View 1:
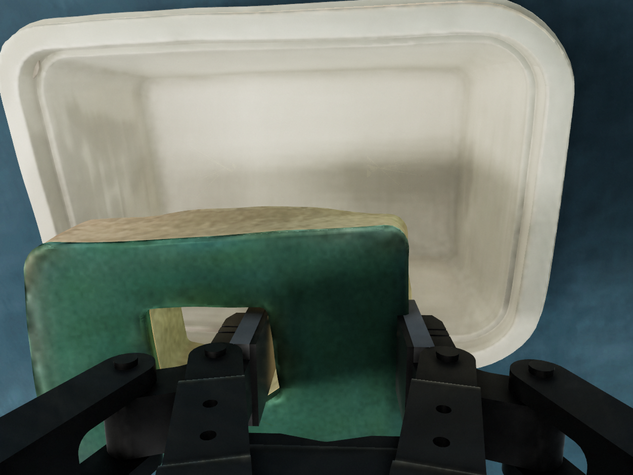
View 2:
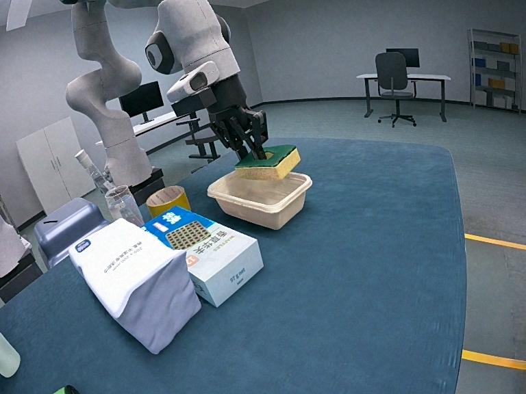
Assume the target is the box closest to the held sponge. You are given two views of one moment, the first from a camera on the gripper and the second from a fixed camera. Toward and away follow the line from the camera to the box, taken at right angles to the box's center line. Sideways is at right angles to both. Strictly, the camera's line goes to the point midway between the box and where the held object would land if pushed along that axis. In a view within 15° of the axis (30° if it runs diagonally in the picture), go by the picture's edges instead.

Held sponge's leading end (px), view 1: (244,313)
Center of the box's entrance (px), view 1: (271,212)
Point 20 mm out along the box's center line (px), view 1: (256,234)
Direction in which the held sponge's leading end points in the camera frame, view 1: [0.05, -0.21, 0.98]
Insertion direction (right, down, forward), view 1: [0.15, -0.39, 0.91]
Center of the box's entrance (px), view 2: (256,183)
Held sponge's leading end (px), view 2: (268,169)
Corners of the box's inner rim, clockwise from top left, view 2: (206,189), (244,167), (310,177), (273,207)
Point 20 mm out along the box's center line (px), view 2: (254,173)
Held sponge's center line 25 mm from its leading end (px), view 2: (263,158)
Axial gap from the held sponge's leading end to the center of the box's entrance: 17.0 mm
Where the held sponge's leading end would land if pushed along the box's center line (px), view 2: (269,177)
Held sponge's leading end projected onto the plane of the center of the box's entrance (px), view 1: (257,289)
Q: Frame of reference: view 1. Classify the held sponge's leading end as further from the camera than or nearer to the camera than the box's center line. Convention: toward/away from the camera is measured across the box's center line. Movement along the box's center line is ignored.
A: Further
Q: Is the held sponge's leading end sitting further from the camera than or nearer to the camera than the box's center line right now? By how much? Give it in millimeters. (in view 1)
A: Further, 29.8 mm
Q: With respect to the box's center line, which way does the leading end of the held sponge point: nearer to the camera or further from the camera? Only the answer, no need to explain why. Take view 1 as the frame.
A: Further
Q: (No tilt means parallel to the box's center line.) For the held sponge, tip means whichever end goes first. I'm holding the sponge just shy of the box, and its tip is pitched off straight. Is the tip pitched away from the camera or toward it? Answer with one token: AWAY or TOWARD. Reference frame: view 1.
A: AWAY
